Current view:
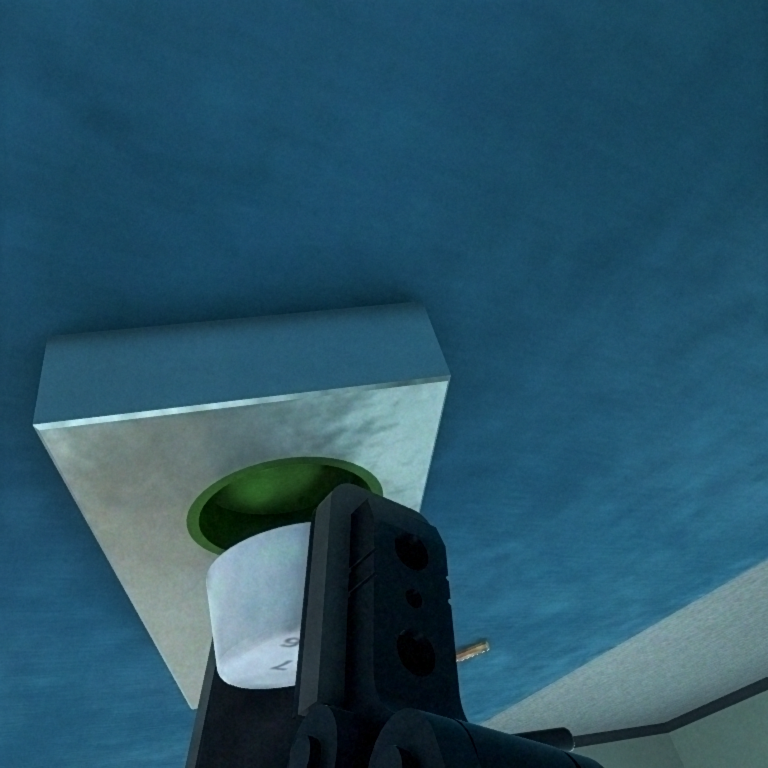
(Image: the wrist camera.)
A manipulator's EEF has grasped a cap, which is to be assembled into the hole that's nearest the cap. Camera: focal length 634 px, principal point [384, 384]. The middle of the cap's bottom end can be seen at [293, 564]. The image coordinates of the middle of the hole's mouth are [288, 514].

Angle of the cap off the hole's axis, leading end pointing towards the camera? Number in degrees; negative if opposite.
1
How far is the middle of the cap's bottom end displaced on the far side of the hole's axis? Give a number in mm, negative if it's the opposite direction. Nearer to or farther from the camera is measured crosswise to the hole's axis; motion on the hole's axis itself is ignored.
-0.4
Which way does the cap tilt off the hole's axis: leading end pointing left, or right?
left
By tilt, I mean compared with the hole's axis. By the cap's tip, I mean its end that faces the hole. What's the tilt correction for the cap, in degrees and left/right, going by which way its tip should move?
2° right
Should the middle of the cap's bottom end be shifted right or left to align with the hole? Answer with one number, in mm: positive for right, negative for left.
0.4
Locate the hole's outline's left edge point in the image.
[199, 529]
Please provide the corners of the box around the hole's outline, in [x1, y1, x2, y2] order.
[198, 464, 372, 556]
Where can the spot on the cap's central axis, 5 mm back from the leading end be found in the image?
[297, 589]
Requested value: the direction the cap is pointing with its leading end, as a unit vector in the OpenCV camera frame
[-0.25, -0.75, 0.61]
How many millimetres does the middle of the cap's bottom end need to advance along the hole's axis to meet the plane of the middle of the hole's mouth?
11.1 mm
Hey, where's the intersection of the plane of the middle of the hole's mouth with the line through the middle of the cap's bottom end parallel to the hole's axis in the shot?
[286, 513]
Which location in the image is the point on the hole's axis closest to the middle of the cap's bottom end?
[295, 565]
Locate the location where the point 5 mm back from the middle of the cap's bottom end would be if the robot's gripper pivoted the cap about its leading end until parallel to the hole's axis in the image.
[296, 589]
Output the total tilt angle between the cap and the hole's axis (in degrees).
3
